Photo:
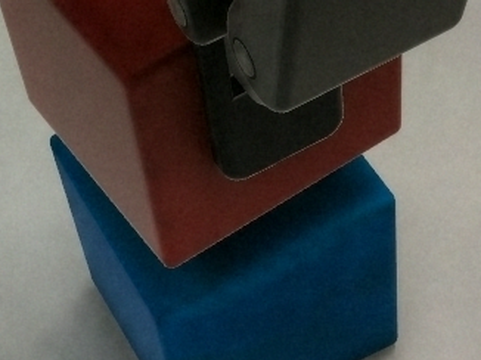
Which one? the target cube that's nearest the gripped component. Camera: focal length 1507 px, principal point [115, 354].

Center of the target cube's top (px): [215, 164]
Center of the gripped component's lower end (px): [210, 116]
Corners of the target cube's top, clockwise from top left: [44, 134], [269, 28], [399, 197], [154, 316]
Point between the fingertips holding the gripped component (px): [200, 54]
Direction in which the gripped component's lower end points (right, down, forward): [0.15, 0.51, 0.84]
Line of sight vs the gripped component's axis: 40°
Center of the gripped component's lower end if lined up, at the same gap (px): [207, 117]
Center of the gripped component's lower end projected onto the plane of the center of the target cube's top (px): [218, 163]
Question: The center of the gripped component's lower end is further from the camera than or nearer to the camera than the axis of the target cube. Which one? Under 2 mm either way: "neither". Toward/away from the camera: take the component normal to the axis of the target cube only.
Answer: neither
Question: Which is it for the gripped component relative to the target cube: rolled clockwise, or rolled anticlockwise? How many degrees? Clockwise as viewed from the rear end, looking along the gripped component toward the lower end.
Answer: Anticlockwise, 7°
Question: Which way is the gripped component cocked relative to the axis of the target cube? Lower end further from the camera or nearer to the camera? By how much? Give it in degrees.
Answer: Further, 1°
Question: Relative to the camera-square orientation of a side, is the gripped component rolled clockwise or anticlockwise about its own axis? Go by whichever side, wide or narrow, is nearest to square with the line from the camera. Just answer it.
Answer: Anticlockwise
